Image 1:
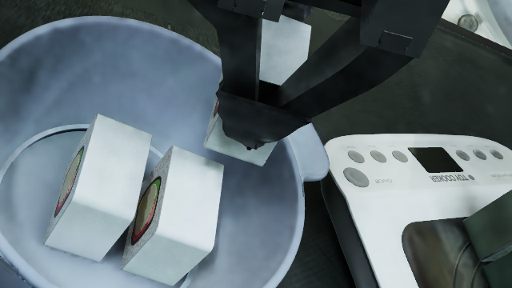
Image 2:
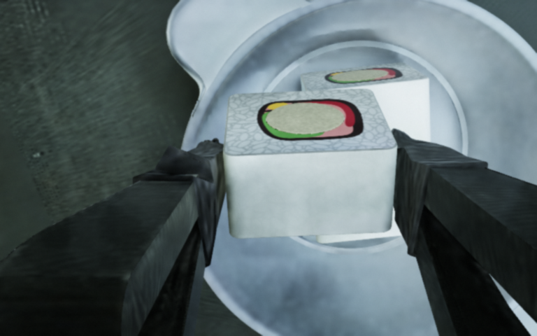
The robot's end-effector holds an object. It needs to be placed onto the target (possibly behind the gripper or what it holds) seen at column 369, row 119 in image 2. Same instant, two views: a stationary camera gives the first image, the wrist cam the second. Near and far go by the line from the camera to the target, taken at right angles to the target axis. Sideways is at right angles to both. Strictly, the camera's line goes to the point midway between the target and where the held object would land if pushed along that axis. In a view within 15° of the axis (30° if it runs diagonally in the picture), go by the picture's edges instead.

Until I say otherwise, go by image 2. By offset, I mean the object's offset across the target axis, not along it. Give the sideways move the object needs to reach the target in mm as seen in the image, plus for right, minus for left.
+22 mm

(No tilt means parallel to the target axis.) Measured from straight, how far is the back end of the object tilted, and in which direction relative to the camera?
9°, away from the camera

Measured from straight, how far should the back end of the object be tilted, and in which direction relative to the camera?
9°, toward the camera

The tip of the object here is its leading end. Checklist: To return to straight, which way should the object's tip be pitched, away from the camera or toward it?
The tip should be pitched 9° away from the camera.
